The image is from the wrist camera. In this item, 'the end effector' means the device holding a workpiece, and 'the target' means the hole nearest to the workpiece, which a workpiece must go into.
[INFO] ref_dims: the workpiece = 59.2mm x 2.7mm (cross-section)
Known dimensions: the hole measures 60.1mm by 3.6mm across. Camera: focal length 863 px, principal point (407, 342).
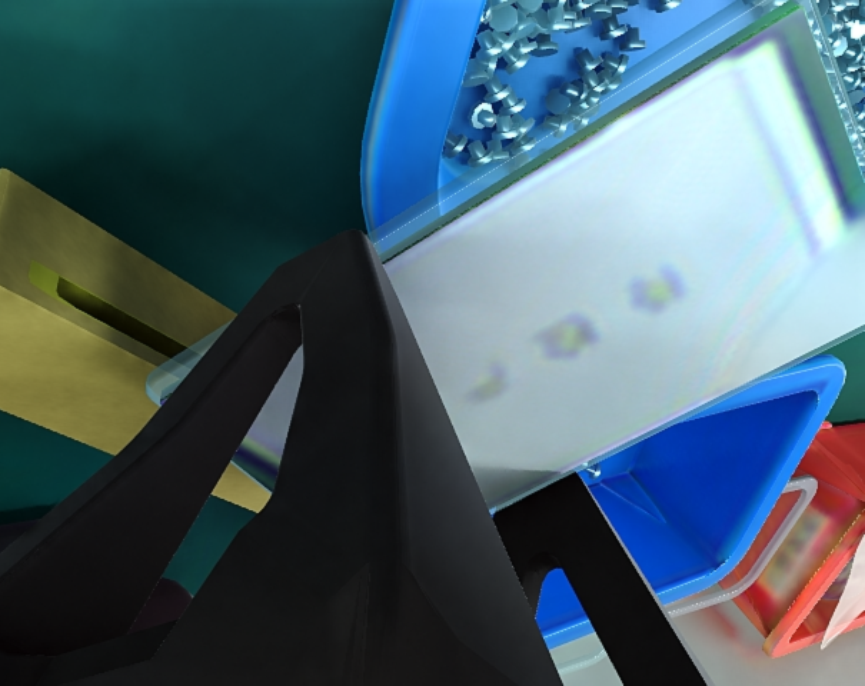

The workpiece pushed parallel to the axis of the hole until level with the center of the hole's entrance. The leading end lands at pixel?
(250, 495)
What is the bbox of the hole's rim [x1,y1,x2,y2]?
[55, 276, 319, 437]
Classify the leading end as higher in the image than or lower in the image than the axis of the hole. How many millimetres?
Lower, 22.5 mm
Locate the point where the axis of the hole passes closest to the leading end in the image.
(224, 361)
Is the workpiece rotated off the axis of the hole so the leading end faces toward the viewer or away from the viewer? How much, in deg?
Toward, 9°
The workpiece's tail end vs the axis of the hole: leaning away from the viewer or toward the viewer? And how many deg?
Away, 9°
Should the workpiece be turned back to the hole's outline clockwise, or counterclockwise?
counterclockwise
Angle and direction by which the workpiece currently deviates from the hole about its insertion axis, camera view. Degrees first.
14° clockwise
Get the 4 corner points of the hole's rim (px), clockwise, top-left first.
(59, 276), (319, 420), (318, 437), (55, 296)
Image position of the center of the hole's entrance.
(207, 368)
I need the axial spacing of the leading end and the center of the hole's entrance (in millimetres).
3.8 mm
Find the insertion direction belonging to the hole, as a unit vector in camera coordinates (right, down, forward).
[-0.83, 0.33, 0.45]
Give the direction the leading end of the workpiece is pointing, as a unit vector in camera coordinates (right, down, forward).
[-0.83, 0.48, 0.29]
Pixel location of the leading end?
(267, 489)
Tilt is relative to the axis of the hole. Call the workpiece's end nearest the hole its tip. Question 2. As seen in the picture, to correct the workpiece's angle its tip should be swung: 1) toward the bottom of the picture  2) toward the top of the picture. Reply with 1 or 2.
2
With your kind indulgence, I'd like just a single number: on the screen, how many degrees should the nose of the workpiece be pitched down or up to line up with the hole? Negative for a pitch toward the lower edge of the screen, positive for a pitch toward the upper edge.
+8°
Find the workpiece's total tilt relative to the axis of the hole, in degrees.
12°
